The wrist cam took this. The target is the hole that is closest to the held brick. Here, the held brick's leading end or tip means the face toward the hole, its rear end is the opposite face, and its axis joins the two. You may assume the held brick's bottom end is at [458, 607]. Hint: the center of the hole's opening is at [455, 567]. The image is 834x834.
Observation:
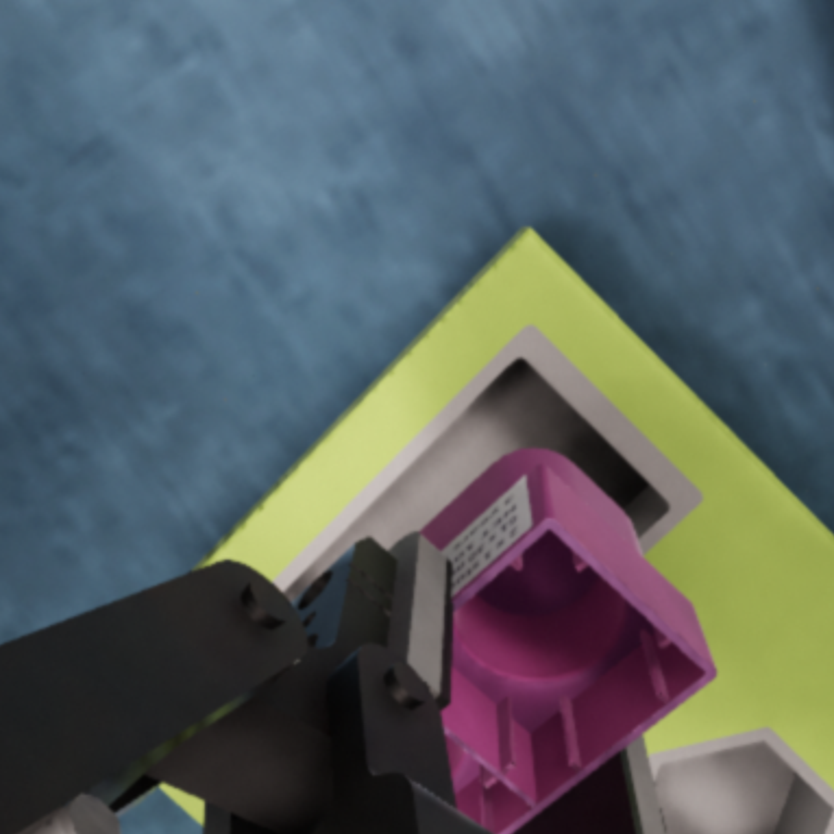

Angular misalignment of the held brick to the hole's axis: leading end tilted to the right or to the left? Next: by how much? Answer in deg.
0°

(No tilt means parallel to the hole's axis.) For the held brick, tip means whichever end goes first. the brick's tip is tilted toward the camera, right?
yes

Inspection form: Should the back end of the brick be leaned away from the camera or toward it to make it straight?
The back end should be leaned 11° toward the camera.
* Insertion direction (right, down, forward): [0.08, -0.25, 0.96]
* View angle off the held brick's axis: 28°
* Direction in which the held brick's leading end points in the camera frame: [0.07, -0.43, 0.90]
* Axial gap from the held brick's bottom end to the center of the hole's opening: 22.5 mm
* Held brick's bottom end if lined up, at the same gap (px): [455, 605]
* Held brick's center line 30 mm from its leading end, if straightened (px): [458, 672]
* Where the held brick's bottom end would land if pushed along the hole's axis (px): [458, 570]
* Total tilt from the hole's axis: 11°
